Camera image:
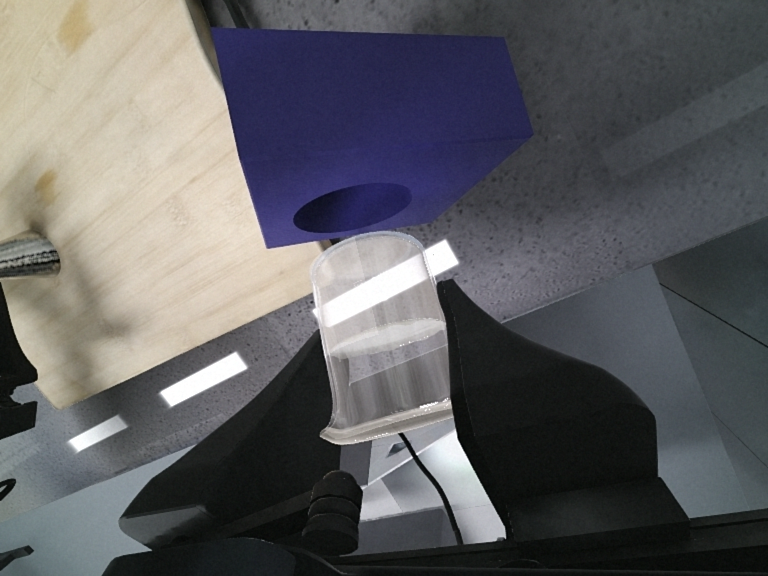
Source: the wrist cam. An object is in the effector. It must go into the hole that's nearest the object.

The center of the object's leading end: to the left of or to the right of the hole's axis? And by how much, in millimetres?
0.3 mm right

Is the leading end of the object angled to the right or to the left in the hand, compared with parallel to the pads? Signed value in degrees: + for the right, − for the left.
0

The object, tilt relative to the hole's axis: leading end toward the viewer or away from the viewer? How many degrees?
14° away

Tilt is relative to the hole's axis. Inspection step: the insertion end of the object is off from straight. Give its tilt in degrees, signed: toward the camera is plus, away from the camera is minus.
-14°

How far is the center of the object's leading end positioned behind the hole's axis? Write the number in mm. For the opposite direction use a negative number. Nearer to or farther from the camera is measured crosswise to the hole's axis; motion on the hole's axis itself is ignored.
3.5

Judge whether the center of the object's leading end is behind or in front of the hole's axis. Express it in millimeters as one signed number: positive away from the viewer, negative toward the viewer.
3.5
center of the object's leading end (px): (366, 256)
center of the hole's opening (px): (354, 211)
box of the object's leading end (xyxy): [313, 227, 416, 278]
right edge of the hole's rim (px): (412, 197)
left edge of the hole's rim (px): (295, 225)
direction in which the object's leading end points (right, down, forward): [-0.24, -0.91, 0.33]
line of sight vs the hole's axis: 71°
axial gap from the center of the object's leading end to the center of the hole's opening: 17.1 mm
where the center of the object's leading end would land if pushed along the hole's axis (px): (355, 214)
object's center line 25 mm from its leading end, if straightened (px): (382, 320)
